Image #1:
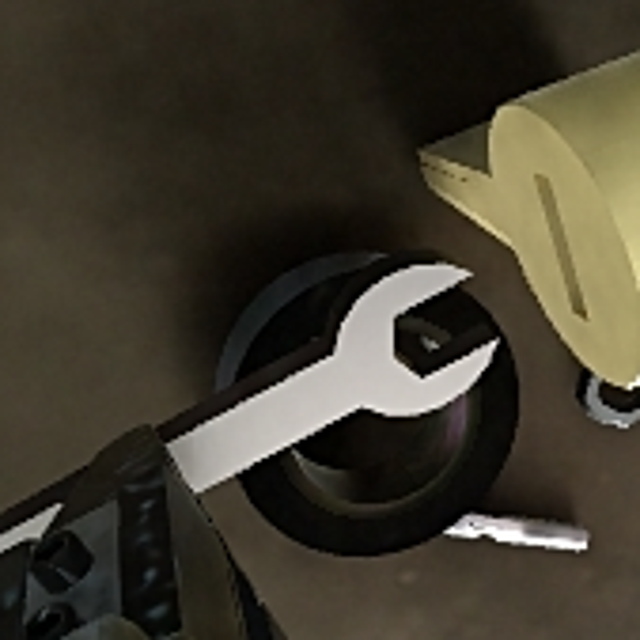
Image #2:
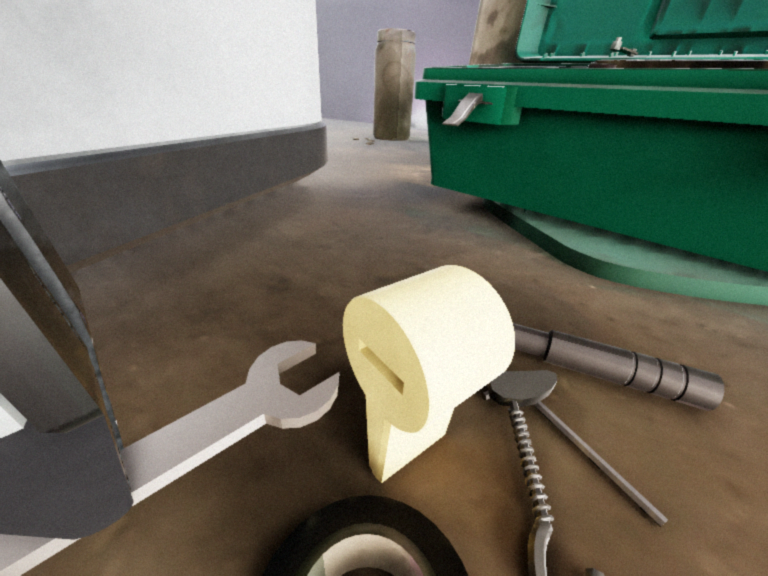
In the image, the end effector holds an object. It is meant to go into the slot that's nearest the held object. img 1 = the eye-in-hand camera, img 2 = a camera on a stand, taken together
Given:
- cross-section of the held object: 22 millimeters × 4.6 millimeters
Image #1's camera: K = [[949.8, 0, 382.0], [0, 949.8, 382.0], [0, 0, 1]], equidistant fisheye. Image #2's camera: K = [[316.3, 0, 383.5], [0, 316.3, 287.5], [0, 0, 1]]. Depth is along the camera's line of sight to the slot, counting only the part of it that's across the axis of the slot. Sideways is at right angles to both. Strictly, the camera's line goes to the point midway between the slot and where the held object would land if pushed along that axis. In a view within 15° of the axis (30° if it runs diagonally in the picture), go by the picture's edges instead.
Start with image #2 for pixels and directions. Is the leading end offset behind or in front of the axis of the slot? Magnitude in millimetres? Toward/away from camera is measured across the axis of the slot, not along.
In front, 5.0 mm
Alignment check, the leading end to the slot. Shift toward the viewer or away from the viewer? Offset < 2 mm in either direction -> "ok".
Away
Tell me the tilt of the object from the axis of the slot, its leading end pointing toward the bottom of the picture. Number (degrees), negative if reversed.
-5
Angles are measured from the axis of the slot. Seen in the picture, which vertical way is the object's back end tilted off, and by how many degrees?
Down, 5°
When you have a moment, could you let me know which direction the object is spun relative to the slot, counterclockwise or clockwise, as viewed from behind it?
Clockwise
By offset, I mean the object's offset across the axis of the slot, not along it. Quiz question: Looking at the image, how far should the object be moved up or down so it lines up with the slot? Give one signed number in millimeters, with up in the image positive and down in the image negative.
-7.1 mm
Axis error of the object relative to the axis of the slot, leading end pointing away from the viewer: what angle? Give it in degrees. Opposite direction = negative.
+1
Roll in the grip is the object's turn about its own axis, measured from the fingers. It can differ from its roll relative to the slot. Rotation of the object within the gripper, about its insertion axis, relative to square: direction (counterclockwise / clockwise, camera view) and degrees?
clockwise, 10°
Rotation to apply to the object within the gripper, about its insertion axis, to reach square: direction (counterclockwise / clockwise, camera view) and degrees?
counterclockwise, 10°
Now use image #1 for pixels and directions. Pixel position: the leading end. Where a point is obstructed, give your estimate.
(478, 298)
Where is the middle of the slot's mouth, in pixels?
(561, 248)
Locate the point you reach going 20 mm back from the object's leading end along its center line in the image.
(340, 372)
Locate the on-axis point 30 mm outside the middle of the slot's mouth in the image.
(368, 336)
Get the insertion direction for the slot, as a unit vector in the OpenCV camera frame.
[0.90, -0.42, 0.11]
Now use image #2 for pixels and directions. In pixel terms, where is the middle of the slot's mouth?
(379, 364)
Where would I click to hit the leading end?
(327, 362)
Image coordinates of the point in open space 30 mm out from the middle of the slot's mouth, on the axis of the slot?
(283, 414)
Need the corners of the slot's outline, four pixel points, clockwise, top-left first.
(358, 337), (404, 382), (402, 395), (358, 350)
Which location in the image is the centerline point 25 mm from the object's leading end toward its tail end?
(231, 417)
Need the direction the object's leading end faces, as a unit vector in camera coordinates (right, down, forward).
[0.75, -0.36, 0.56]
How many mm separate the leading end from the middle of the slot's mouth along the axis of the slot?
16.1 mm
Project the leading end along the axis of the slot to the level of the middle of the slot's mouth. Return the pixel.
(375, 339)
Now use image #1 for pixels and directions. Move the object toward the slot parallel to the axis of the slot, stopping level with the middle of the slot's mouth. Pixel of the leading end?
(586, 250)
